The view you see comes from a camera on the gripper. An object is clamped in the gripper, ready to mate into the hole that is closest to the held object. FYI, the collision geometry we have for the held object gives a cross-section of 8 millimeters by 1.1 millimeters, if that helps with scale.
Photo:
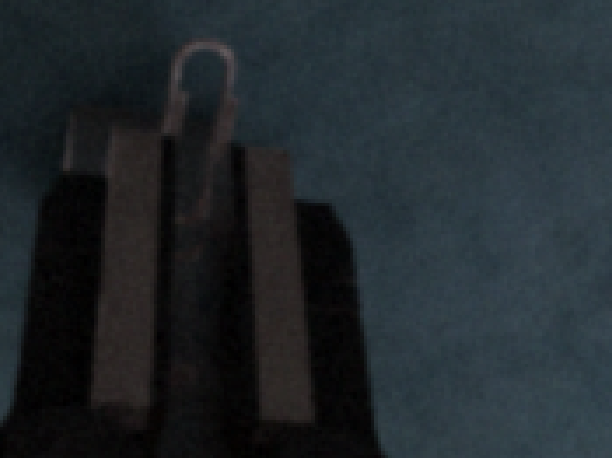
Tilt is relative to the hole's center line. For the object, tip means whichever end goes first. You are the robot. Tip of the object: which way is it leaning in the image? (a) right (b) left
a
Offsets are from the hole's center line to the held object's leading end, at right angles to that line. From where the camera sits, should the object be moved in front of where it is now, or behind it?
behind
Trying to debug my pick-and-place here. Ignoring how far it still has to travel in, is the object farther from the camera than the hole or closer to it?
Closer
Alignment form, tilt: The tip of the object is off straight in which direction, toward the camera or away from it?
The tip is off straight by 8° toward the camera.
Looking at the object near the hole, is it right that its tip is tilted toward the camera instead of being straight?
Yes
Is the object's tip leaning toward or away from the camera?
It's leaning toward the camera.
